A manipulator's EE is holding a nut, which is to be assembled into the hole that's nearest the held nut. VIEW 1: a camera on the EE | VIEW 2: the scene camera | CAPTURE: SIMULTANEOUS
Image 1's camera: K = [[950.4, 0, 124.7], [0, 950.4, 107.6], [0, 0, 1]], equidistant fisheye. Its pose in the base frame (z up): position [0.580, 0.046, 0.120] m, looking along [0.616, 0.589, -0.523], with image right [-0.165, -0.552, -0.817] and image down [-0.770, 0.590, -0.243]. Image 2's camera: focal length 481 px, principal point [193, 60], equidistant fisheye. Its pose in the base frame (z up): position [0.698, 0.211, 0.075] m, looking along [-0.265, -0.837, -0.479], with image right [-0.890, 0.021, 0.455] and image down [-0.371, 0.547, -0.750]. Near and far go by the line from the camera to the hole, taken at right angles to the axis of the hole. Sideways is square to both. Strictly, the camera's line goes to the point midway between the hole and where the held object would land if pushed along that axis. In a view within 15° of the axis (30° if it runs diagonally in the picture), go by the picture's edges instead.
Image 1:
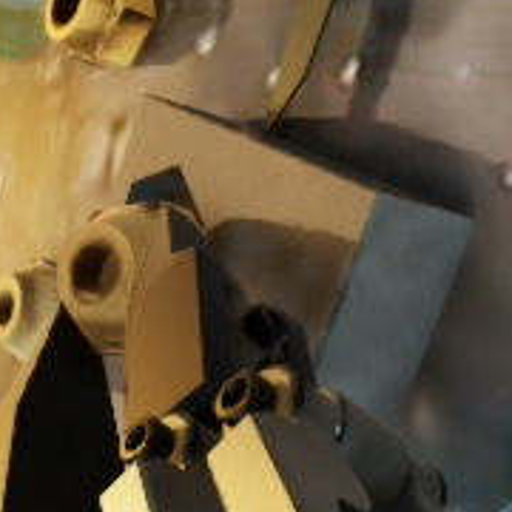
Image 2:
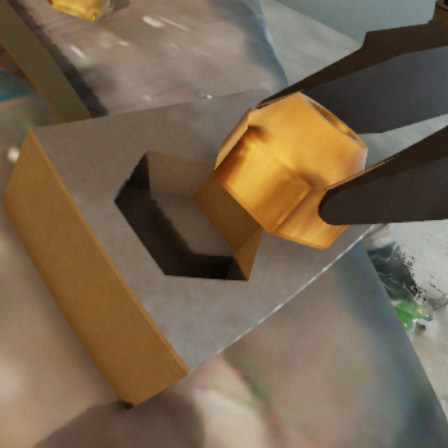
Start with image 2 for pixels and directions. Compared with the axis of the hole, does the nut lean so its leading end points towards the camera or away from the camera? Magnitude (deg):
18° towards

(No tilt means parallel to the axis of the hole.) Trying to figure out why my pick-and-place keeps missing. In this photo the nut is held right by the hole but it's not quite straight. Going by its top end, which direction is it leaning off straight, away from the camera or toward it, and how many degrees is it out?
Away from the camera, 18°

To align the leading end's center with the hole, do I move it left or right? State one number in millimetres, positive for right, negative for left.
-8

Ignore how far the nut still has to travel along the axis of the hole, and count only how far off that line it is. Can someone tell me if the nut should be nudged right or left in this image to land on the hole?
It should be nudged left.

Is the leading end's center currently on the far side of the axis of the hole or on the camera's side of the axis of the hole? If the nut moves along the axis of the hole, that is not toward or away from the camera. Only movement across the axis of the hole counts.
Far side

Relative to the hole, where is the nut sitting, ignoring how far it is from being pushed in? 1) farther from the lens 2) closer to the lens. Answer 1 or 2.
1
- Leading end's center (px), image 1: [161, 285]
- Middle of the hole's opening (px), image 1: [152, 239]
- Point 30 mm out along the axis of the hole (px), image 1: [9, 208]
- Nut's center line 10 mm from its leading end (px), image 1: [126, 277]
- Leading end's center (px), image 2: [268, 198]
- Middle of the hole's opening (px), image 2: [194, 213]
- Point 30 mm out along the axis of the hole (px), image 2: [296, 84]
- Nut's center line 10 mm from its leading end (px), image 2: [303, 157]
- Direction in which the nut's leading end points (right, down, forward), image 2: [-0.57, 0.80, 0.19]
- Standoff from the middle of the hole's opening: 4 mm
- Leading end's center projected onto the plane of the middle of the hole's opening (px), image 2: [255, 212]
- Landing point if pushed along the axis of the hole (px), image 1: [180, 288]

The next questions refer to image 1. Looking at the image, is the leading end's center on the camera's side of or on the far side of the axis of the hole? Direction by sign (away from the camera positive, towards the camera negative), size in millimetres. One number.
-11

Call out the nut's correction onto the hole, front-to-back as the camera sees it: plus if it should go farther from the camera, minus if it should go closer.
+11 mm
